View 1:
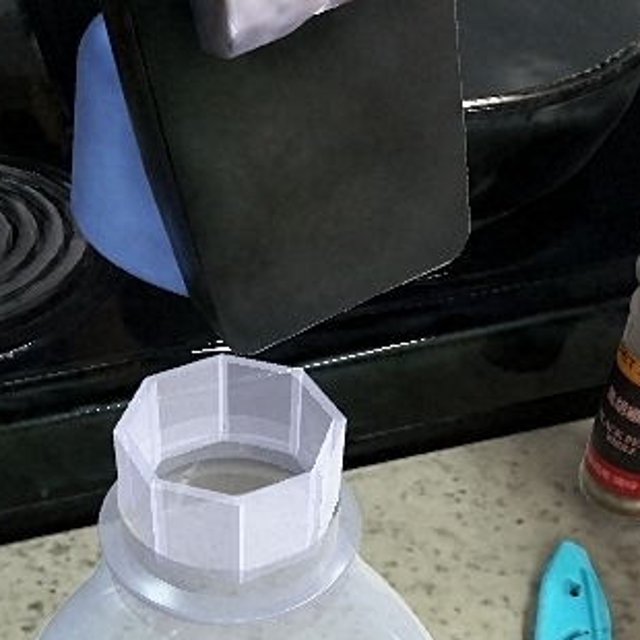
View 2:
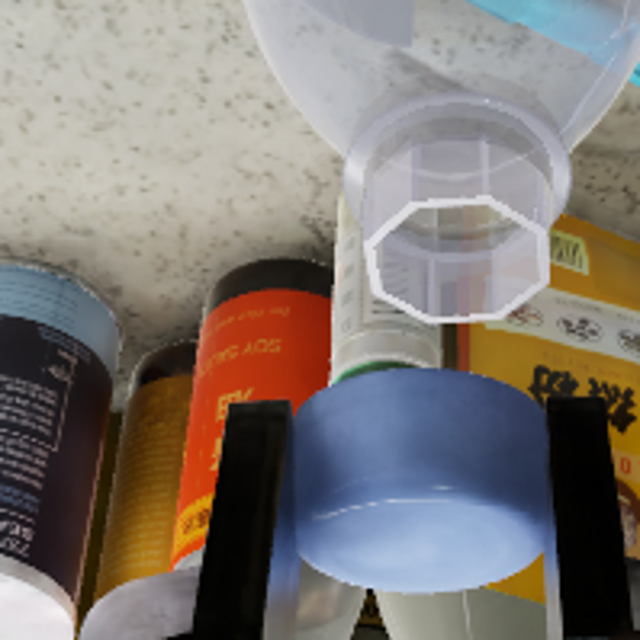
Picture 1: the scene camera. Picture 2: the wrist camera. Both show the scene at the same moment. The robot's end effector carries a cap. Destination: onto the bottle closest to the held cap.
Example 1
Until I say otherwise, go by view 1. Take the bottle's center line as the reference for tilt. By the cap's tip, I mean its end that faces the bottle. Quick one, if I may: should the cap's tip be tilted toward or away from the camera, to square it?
Away
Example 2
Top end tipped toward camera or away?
away
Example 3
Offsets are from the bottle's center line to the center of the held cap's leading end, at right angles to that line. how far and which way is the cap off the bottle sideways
1.7 mm right
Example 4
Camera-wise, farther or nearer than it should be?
Nearer
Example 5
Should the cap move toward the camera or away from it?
away
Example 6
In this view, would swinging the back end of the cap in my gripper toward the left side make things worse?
No
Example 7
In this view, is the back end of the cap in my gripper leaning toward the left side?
No
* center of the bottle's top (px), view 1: [230, 424]
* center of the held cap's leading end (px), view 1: [246, 216]
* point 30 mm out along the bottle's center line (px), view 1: [227, 180]
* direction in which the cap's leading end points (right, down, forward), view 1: [-0.12, 0.69, 0.71]
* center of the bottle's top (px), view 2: [458, 263]
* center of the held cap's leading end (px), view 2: [420, 433]
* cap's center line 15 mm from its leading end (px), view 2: [420, 545]
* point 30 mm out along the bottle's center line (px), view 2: [461, 440]
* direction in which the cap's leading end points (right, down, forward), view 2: [-0.01, -0.84, 0.55]
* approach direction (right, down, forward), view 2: [-0.01, -0.76, 0.65]
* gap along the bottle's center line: 29.0 mm
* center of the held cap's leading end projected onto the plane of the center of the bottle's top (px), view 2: [420, 262]
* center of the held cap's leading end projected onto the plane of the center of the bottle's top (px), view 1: [245, 452]
